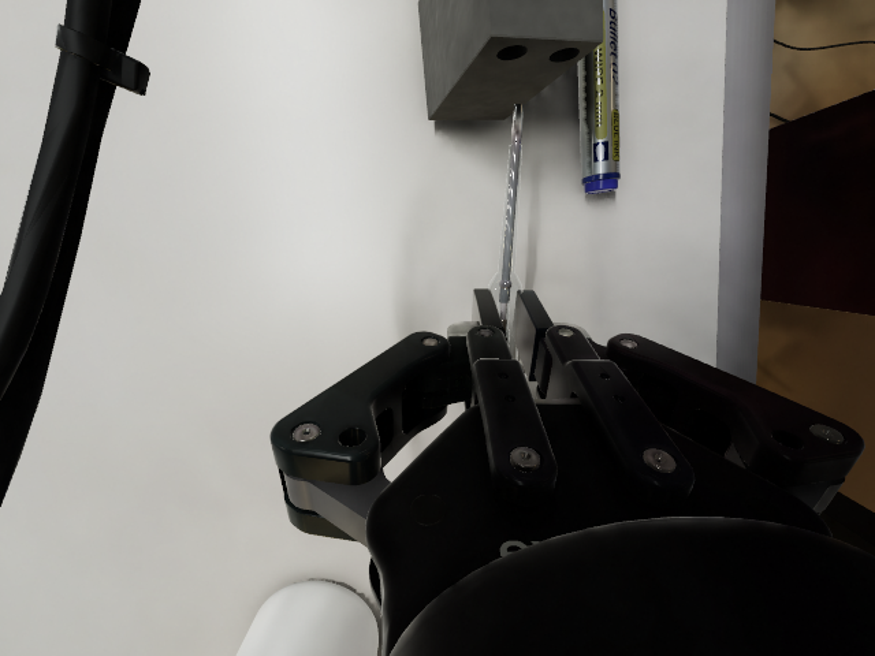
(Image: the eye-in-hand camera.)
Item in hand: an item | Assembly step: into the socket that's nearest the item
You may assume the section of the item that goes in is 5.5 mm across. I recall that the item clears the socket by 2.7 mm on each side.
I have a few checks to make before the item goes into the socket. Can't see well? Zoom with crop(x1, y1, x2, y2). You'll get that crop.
crop(400, 0, 620, 220)
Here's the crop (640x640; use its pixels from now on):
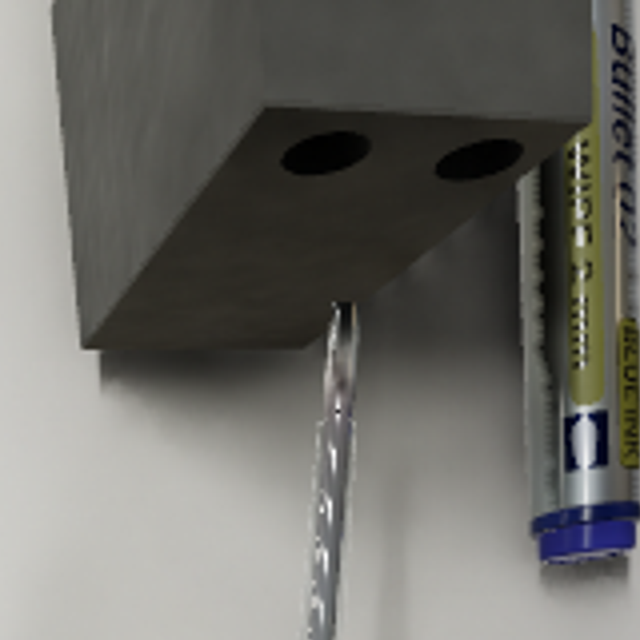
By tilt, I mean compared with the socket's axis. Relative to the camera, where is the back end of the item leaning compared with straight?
Away from the camera
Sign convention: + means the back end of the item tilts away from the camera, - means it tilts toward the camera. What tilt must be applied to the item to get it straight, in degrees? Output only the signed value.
-4
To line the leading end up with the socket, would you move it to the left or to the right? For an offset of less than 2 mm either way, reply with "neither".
neither
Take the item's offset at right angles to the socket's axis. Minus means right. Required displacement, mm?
1.6 mm
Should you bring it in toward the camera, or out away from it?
In toward the camera
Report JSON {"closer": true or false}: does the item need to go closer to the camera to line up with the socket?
{"closer": true}
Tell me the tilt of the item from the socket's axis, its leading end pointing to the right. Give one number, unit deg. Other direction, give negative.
+8
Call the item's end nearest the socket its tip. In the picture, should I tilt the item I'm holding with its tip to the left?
Yes
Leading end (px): (346,302)
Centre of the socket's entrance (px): (325,154)
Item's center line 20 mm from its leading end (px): (333,474)
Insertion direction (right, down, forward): [-0.09, -0.98, -0.18]
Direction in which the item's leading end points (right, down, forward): [0.03, -0.96, -0.27]
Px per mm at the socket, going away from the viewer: 3.8
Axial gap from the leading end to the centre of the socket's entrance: 16.2 mm
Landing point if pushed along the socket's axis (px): (339,160)
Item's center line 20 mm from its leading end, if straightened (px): (355,471)
